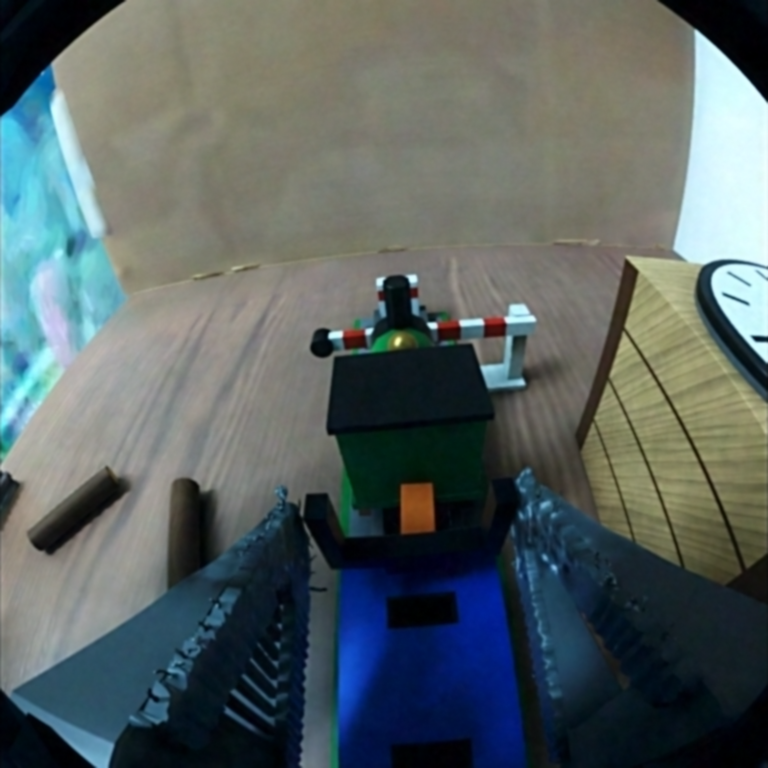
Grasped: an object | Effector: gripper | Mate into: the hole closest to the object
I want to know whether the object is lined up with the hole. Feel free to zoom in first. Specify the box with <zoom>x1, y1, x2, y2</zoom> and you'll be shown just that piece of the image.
<zoom>300, 460, 510, 670</zoom>
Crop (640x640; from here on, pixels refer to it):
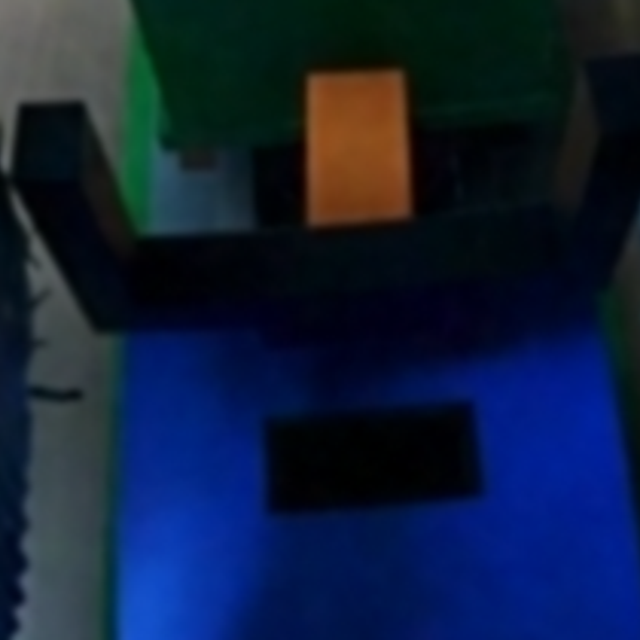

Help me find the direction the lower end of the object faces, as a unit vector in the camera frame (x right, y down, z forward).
[0.10, 0.75, 0.65]

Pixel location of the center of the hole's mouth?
(371, 458)

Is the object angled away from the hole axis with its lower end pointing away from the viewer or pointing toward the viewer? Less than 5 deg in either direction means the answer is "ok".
ok

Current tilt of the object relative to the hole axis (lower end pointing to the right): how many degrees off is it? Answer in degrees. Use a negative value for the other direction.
0

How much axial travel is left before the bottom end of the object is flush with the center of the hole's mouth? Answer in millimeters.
Unclear from nearly end-on: roughly 0 to 13 mm. A side view would help.

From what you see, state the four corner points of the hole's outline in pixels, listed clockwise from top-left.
(271, 425), (465, 408), (474, 489), (274, 506)

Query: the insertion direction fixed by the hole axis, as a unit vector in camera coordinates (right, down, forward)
[0.10, 0.74, 0.66]

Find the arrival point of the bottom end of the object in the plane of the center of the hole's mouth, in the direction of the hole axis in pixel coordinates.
(354, 340)

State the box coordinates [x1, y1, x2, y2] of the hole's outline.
[271, 408, 474, 506]

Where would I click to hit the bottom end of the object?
(352, 319)

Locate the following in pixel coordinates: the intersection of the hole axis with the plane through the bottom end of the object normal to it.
(370, 443)

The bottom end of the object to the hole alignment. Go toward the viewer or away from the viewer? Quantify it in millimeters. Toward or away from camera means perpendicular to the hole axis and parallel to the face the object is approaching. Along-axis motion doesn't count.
Toward, 14.8 mm

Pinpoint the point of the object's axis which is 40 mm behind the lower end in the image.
(337, 140)
